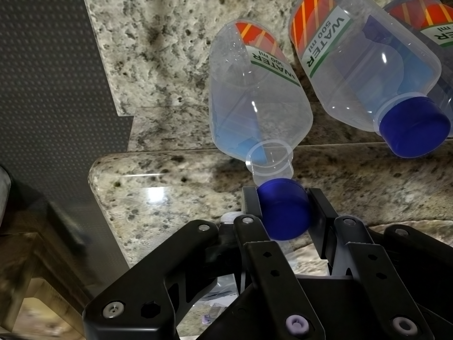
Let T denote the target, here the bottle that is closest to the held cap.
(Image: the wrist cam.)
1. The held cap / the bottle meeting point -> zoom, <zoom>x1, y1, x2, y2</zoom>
<zoom>210, 130, 340, 260</zoom>
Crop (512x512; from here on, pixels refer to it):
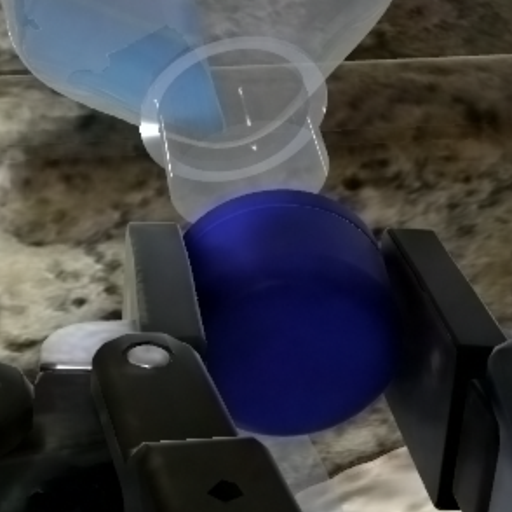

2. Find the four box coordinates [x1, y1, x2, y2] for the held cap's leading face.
[166, 188, 382, 360]

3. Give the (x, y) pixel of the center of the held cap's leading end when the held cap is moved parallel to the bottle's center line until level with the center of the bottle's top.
(247, 178)

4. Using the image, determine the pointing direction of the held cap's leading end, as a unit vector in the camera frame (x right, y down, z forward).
[0.02, -0.50, 0.86]

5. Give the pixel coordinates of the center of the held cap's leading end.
(273, 278)

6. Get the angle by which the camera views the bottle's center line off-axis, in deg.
50 degrees

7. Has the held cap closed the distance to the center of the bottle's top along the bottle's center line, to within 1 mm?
No

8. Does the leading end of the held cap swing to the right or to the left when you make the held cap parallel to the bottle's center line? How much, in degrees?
Left, 1 degree

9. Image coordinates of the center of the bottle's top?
(248, 179)

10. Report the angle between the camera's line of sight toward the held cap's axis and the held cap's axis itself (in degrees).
37 degrees

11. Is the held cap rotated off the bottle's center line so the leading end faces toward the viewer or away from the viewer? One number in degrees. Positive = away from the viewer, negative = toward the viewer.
18

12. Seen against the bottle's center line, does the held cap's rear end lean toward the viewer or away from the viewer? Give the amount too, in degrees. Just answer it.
Toward, 18 degrees
